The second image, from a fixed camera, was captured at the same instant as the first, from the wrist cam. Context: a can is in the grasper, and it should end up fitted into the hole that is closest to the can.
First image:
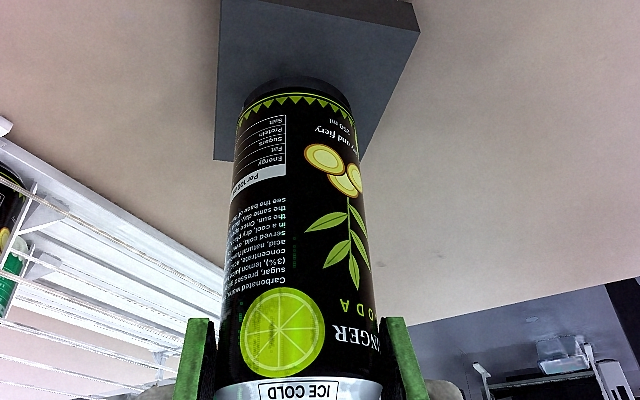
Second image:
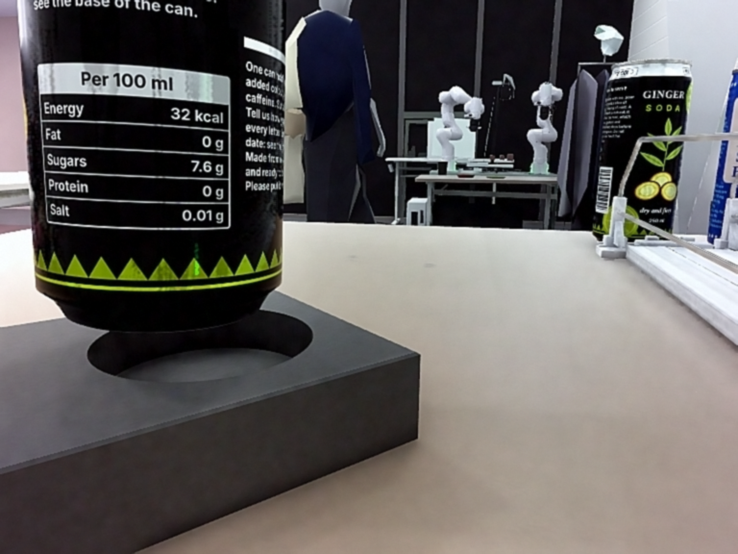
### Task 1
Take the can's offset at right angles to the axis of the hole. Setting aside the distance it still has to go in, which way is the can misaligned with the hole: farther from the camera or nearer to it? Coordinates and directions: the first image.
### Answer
Nearer
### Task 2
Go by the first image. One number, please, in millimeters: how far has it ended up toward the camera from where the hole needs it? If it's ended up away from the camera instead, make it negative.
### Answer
+10.5 mm
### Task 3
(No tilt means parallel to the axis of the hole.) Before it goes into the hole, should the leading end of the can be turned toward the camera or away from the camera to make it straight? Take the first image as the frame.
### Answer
away
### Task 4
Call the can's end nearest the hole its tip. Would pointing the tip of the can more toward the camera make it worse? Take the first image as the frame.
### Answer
Yes
